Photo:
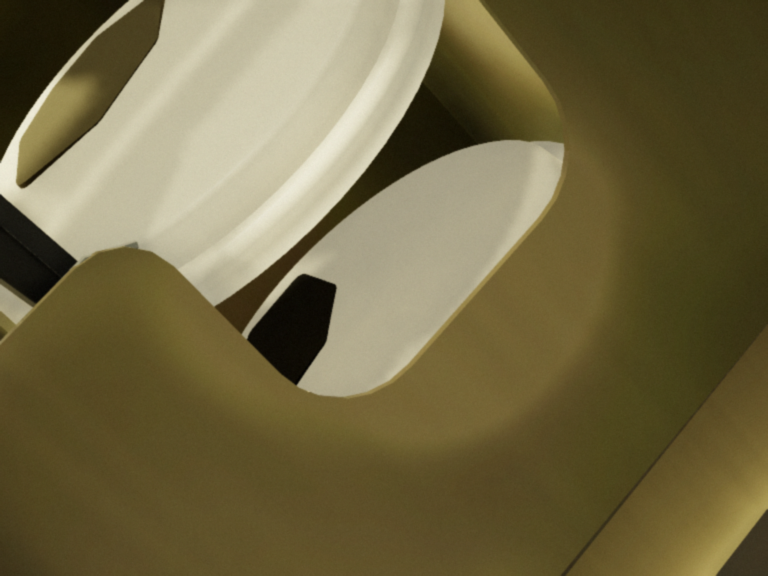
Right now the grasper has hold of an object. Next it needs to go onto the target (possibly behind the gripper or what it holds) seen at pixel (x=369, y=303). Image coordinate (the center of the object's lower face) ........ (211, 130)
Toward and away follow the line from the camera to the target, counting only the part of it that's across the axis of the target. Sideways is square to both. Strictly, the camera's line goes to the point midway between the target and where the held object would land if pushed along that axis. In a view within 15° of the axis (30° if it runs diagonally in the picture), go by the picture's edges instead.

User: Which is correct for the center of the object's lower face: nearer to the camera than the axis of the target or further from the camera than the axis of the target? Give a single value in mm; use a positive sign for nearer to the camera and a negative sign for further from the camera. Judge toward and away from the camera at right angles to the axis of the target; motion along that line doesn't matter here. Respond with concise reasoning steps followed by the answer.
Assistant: Lower end at (211, 130), target at (369, 303)
Gap along the axis ≈ 41.6 mm
Pushed straight on, it lands at (371, 302)
Its miss has a component of 0.3 px nearer to the camera
Scale that way ≈ 2.28 px/mm
Offset = 0.3 / 2.28 = 0.1 mm
Final answer: +0.1
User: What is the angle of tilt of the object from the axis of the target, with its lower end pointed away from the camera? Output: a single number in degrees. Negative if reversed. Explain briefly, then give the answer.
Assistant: If it were straight, the object would be seen about 76° from end-on
It's seen about 65° from end-on
Its back end leans 76 - 65 = 11° nearer to the camera, so its lower end points further from the camera
Final answer: +11
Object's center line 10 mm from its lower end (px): (171, 89)
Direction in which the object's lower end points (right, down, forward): [0.57, 0.60, 0.56]
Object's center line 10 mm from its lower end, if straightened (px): (170, 85)
